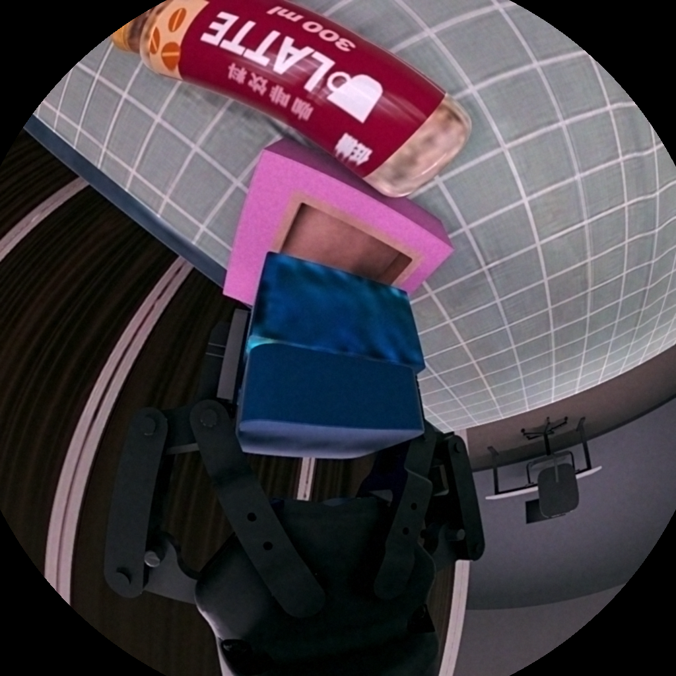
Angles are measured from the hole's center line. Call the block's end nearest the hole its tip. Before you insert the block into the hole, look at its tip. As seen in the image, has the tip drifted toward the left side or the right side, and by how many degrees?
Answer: The left side, 9 degrees
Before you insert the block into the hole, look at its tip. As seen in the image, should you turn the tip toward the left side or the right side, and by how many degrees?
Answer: The right side, 9 degrees
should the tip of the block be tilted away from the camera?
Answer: yes
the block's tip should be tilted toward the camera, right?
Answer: no
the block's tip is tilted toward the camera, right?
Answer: yes
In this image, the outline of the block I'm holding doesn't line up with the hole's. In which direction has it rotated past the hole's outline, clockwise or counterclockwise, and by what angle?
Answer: Counterclockwise, 3°.
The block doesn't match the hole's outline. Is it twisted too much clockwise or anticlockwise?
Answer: anticlockwise
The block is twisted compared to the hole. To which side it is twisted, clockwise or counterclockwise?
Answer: Counterclockwise
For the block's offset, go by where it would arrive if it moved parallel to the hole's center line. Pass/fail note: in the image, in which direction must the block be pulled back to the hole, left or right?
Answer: Right
